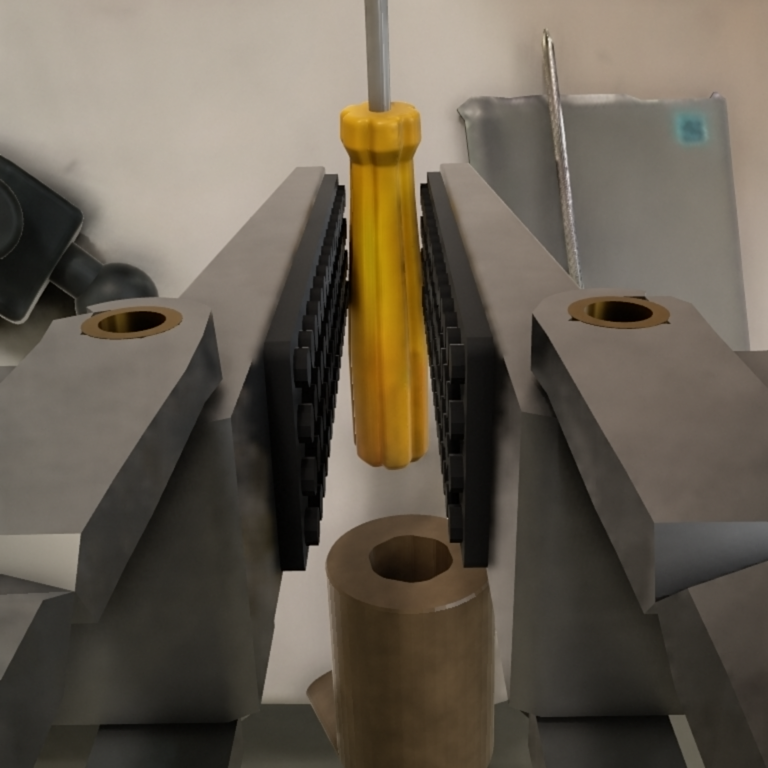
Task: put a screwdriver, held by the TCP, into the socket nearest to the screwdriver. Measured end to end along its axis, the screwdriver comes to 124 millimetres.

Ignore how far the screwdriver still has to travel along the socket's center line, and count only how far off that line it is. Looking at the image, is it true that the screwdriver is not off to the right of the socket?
Yes
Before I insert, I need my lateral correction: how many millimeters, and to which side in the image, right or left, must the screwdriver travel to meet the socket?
2.8 mm, right
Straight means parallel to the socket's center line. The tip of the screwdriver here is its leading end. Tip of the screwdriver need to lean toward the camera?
Yes
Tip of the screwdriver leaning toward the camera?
No
